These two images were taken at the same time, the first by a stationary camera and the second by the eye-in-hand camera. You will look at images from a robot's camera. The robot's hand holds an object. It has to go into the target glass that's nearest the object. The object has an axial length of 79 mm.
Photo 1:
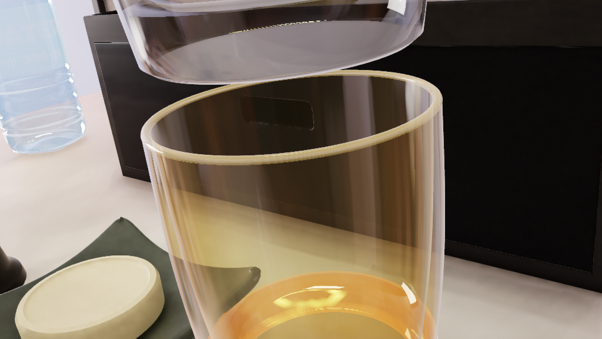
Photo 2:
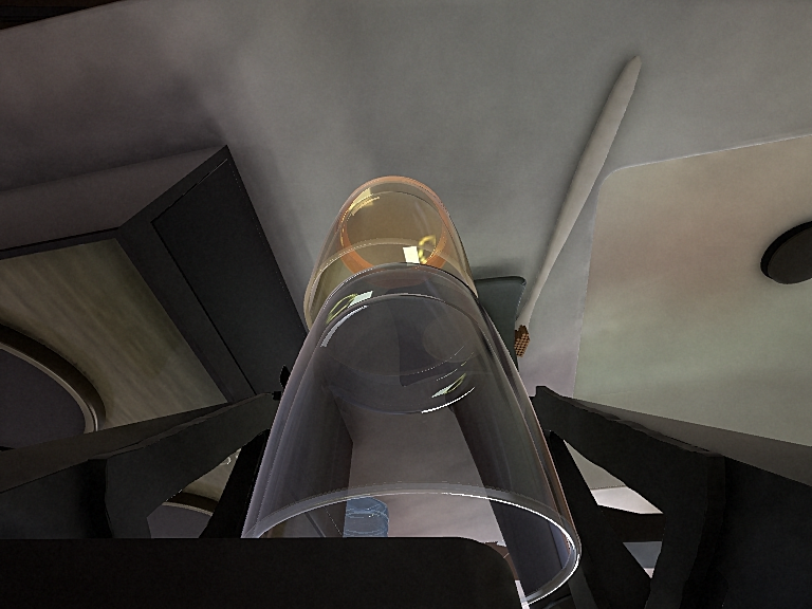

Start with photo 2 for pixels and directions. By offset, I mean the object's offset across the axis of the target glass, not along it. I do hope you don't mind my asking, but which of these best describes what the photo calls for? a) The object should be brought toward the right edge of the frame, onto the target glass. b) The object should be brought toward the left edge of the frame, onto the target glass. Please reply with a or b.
b

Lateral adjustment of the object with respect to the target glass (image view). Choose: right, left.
Left

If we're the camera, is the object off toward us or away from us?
toward us

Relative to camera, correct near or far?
Far

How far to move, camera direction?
5 mm away from the camera.
